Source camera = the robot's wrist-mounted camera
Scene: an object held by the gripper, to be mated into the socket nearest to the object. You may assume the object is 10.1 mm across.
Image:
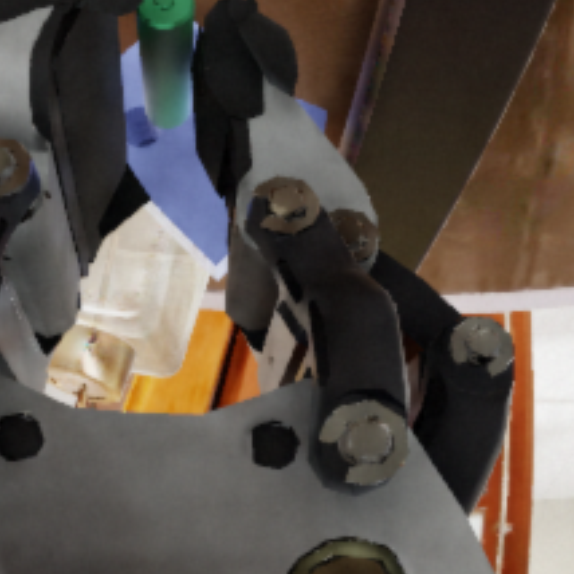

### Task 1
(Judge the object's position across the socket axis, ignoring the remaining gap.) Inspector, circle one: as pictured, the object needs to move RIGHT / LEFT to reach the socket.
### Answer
Left
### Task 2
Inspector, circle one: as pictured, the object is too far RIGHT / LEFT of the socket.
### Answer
Right
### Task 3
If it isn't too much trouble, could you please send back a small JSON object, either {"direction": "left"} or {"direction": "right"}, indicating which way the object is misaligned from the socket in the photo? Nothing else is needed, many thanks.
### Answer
{"direction": "right"}
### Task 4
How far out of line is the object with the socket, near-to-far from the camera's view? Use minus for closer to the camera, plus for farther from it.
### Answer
-4.4 mm
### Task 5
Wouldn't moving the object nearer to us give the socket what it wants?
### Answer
No
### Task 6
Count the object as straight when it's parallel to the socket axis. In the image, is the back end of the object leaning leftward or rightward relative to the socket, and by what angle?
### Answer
Rightward, 5°
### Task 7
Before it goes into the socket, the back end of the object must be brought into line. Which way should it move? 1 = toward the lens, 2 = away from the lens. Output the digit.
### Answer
1
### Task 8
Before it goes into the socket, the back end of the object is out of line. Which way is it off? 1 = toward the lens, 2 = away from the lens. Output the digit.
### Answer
2
